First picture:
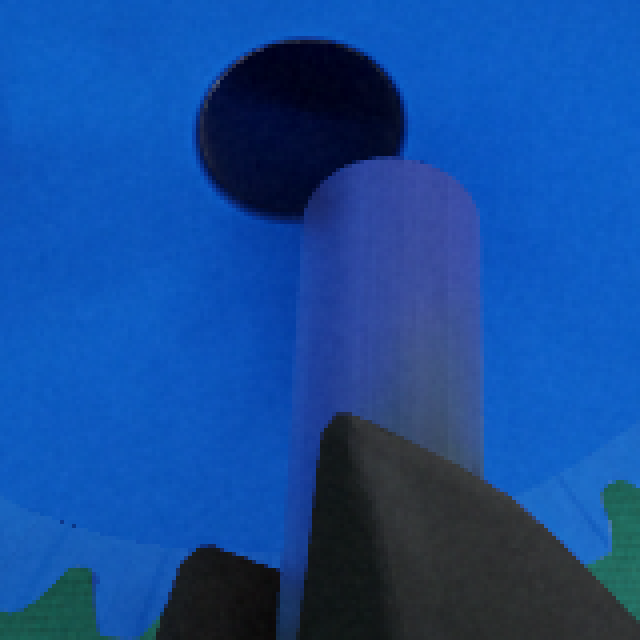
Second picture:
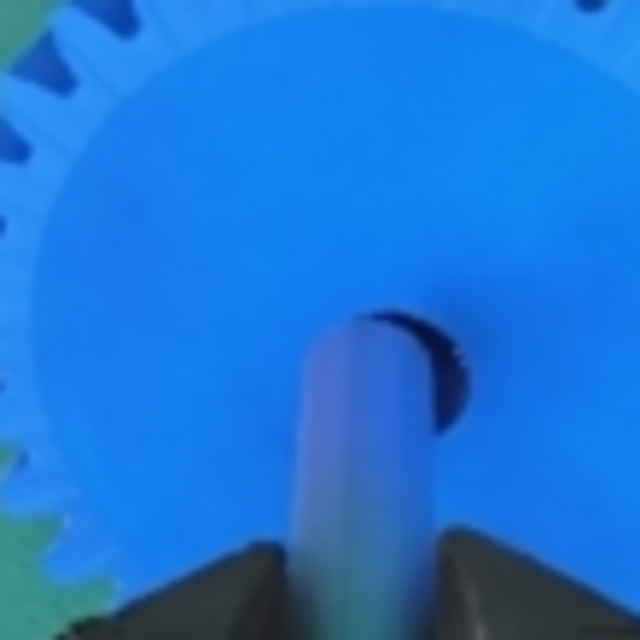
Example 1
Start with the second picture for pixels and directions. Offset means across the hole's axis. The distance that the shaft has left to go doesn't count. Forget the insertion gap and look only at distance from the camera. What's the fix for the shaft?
Move it away from the camera.
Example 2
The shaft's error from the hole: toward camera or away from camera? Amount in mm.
Toward camera, 5 mm.
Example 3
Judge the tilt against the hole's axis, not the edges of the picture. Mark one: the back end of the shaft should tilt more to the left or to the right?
left
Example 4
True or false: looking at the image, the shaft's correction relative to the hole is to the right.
True
